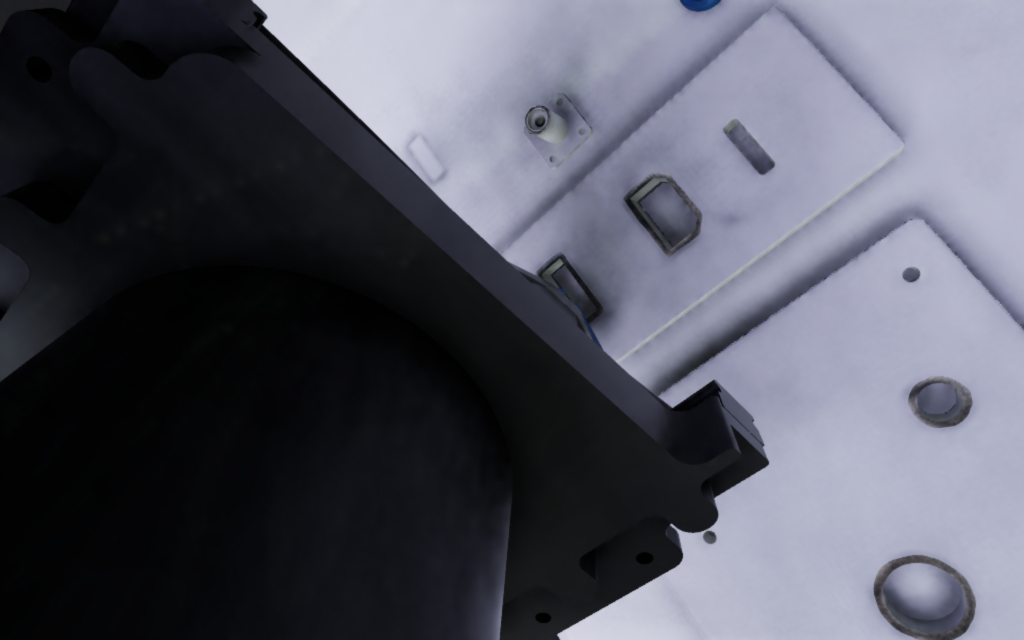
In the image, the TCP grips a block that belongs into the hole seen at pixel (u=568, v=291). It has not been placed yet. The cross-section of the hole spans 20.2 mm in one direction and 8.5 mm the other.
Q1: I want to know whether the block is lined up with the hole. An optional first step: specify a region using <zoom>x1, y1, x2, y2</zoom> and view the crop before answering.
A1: <zoom>450, 220, 730, 500</zoom>
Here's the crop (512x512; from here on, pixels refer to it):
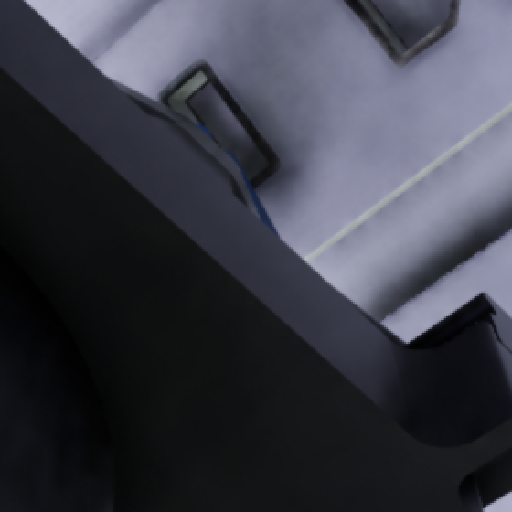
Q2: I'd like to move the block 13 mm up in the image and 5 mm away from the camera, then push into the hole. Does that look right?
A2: Not yet. Swing the block's back end 17 degrees down in the image and 10 degrees towards the camera, pivoting on its leading end. Then make that move, and guide it straight in.
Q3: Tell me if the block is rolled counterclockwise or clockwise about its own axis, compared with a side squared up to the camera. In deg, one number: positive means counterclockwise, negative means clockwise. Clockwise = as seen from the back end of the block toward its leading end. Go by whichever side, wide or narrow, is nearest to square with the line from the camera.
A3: -35
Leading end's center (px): [243, 209]
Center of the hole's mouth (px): [216, 131]
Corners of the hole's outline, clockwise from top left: [163, 100], [200, 68], [270, 163], [232, 194]
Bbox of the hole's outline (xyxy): [163, 68, 270, 194]
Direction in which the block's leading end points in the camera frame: [0.60, 0.22, 0.77]
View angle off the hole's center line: 21 degrees
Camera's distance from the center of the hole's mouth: 20.0 cm
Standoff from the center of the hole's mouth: 5 mm
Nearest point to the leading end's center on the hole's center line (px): [204, 131]
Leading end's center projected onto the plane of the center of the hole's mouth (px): [253, 207]
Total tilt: 20 degrees
